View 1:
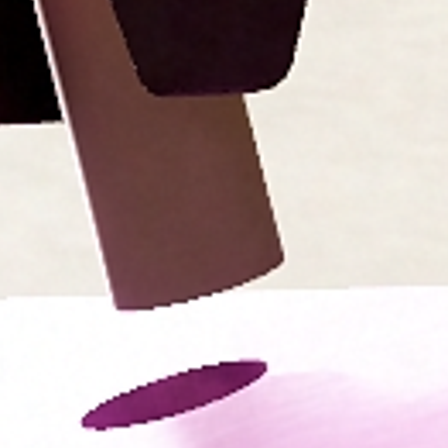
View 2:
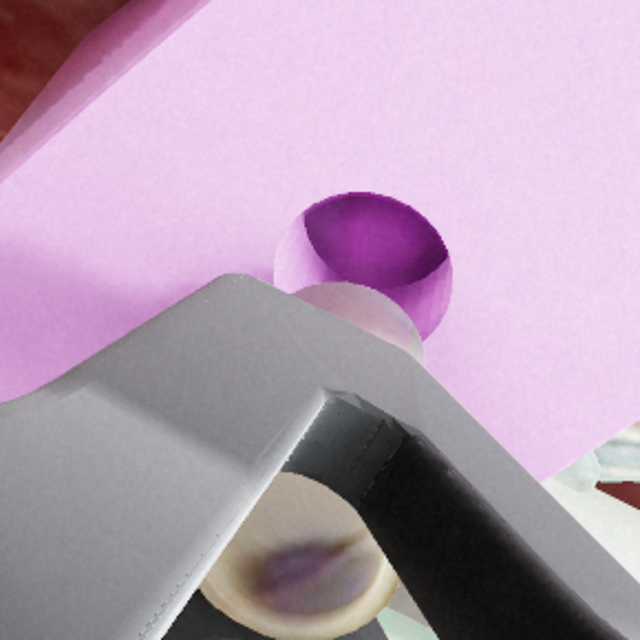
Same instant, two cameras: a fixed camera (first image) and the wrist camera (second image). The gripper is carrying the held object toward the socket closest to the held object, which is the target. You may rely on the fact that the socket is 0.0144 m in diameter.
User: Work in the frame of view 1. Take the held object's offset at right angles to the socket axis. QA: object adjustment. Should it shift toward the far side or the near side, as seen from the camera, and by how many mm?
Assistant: Far side, 1.4 mm
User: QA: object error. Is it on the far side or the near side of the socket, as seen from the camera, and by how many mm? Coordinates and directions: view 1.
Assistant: Near side, 1.4 mm
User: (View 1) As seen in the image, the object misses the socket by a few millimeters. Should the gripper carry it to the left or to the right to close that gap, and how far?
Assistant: To the left, 3.8 mm
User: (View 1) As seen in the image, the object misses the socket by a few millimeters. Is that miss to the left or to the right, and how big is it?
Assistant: To the right, 3.8 mm
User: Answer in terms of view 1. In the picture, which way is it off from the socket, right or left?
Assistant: right
